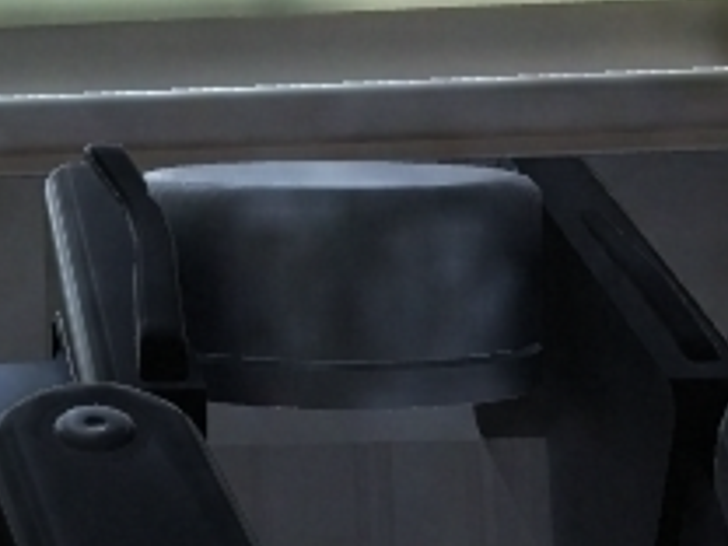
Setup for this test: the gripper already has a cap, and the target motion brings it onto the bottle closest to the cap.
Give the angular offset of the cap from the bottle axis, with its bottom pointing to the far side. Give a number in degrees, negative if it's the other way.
10
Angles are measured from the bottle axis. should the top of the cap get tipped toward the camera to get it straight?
no
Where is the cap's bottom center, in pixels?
(331, 376)
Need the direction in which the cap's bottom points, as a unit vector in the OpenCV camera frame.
[0.01, 1.00, 0.03]
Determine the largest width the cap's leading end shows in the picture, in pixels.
419
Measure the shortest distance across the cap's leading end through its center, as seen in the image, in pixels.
64
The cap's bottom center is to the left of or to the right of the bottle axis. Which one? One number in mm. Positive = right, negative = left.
-2.4
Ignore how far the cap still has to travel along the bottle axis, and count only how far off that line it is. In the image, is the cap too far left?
Yes
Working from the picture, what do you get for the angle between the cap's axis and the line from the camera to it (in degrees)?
81
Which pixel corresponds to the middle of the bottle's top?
(370, 441)
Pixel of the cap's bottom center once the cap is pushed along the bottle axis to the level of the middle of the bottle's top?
(334, 442)
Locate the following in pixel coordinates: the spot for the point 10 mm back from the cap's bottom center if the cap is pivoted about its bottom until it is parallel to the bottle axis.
(325, 232)
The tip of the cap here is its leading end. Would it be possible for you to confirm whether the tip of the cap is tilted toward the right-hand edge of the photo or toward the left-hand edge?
It is tilted toward the left-hand edge.
